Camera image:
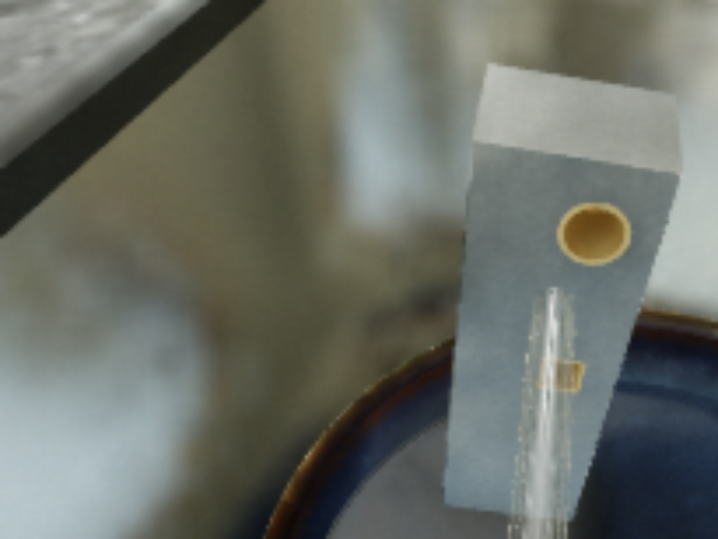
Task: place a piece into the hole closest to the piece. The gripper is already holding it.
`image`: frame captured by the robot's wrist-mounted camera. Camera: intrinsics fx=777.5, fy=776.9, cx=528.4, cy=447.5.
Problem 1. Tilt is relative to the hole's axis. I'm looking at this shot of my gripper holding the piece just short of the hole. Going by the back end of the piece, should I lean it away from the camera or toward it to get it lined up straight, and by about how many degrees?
Away from the camera, 4°
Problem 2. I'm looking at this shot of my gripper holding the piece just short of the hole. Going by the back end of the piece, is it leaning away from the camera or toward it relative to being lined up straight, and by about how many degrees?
Toward the camera, 4°
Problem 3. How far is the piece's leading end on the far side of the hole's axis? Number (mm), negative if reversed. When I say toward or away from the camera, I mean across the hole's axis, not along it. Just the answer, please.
2.7
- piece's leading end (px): (554, 304)
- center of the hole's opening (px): (594, 234)
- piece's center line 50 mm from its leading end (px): (538, 521)
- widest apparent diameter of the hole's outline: 62 px
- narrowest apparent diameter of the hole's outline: 52 px
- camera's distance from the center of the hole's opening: 15.7 cm
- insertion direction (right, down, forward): [0.07, -0.77, 0.64]
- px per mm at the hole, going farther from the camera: 4.4
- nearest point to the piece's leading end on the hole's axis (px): (592, 294)
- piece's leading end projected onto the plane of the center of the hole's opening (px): (558, 245)
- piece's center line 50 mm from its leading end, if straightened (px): (538, 534)
